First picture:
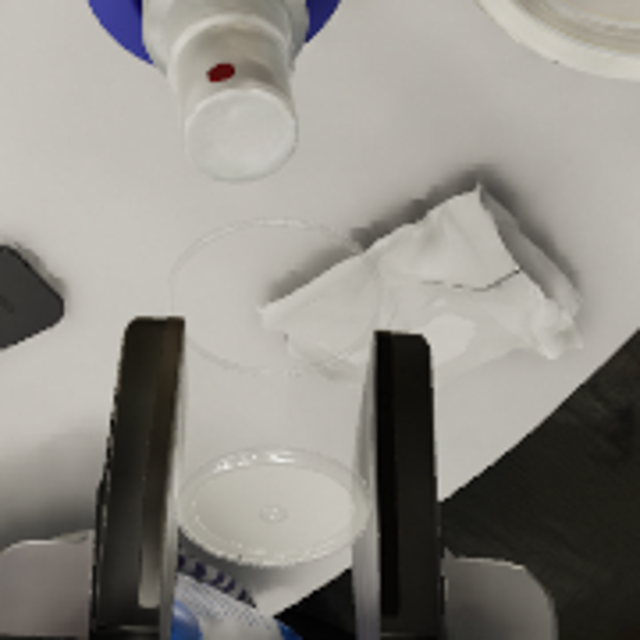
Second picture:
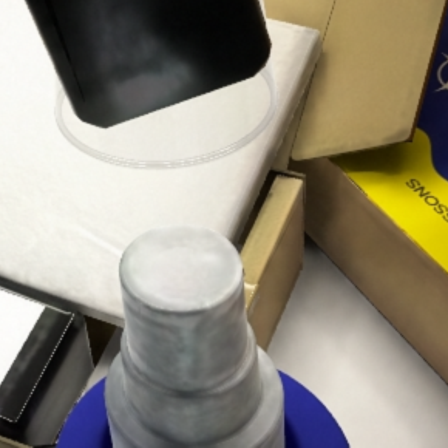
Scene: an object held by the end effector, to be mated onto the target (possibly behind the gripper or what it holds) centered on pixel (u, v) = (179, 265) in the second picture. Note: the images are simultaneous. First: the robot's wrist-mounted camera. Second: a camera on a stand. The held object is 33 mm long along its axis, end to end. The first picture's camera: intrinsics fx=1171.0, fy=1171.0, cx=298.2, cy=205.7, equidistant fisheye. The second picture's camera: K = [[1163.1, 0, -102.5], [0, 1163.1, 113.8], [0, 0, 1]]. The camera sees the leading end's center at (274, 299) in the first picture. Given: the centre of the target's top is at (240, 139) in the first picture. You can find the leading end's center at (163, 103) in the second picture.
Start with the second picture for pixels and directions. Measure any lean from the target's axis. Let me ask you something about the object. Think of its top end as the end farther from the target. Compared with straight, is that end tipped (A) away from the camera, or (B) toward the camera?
A
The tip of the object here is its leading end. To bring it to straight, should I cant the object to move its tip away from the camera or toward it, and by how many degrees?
Tip away from the camera, 6°
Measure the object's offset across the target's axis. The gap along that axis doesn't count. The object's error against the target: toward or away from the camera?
Toward
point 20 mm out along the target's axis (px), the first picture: (252, 230)
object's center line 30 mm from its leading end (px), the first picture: (273, 492)
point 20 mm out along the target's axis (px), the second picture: (170, 167)
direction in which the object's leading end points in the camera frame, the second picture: [0.20, 0.81, 0.55]
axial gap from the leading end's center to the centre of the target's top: 33 mm
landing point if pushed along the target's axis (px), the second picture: (179, 274)
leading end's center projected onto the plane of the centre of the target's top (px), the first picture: (251, 140)
